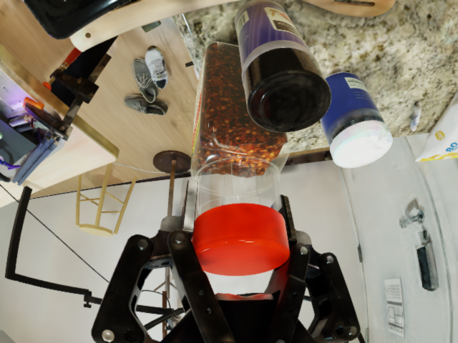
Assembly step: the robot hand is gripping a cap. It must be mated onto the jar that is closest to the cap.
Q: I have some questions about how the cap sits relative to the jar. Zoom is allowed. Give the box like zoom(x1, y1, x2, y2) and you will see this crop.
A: zoom(190, 170, 330, 310)
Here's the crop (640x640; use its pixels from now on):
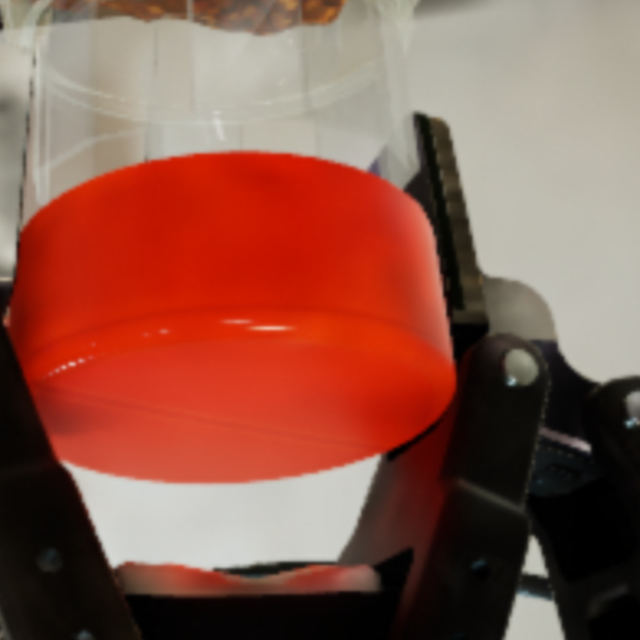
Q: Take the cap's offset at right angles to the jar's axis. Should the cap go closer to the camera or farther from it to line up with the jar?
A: Closer
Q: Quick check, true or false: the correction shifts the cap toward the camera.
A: True
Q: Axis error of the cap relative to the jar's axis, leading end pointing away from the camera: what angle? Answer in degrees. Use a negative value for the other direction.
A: 15
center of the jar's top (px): (224, 189)
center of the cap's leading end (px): (223, 270)
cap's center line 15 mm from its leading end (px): (228, 372)
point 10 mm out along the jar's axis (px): (228, 263)
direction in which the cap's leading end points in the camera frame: [-0.02, -0.72, 0.69]
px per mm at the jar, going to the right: 7.7
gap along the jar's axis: 9 mm
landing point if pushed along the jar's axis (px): (220, 207)
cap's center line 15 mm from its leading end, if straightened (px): (228, 380)
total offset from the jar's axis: 8 mm
